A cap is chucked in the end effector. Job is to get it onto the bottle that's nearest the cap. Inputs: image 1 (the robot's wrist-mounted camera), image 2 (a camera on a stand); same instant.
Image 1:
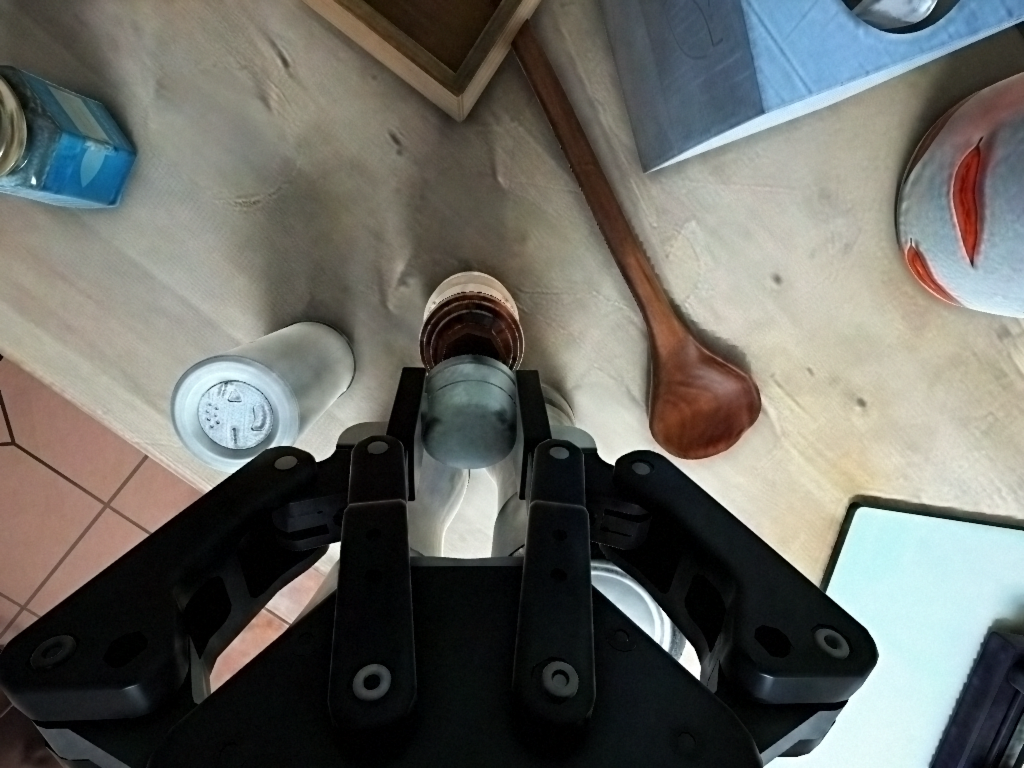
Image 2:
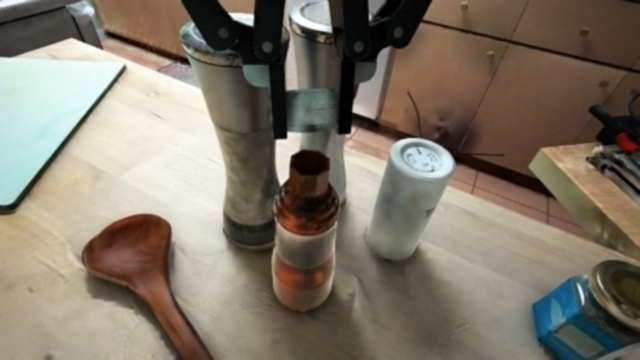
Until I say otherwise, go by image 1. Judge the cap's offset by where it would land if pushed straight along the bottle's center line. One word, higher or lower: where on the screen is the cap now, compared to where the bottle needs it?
lower
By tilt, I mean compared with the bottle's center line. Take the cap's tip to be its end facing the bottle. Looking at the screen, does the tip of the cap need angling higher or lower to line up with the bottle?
Lower
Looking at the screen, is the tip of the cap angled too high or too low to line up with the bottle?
Too high
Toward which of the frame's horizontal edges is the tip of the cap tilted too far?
Toward the top edge
